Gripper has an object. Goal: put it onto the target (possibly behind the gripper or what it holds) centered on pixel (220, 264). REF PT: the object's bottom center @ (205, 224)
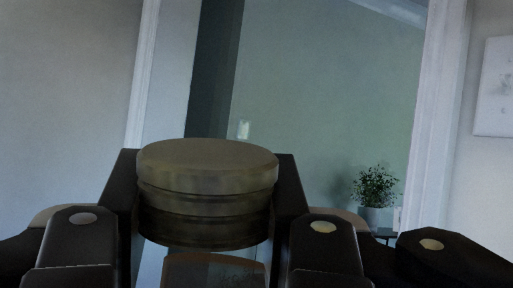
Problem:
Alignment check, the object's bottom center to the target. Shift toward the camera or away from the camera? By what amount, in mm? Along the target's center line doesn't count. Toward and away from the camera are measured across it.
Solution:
Toward, 3.4 mm

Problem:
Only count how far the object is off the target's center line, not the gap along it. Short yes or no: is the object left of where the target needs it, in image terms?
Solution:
Yes

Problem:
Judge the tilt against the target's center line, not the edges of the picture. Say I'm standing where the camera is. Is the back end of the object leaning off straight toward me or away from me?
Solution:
Toward

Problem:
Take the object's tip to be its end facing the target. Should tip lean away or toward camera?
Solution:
toward

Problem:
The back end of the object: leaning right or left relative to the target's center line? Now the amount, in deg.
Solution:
Left, 4 deg

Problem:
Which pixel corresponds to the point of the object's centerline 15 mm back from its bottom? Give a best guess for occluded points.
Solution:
(208, 160)

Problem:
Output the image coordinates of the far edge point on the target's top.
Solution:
(221, 253)

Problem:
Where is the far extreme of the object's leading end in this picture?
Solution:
(208, 202)

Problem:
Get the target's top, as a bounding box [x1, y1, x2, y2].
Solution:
[163, 251, 276, 279]

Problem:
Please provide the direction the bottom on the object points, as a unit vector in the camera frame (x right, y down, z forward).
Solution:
[-0.07, 0.97, 0.22]

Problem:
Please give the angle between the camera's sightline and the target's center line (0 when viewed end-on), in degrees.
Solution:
78 deg

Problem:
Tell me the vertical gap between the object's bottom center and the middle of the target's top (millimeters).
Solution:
7.8 mm

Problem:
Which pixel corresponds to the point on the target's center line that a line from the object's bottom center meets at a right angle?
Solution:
(225, 229)

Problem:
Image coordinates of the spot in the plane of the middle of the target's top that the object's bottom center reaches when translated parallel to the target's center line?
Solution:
(200, 259)
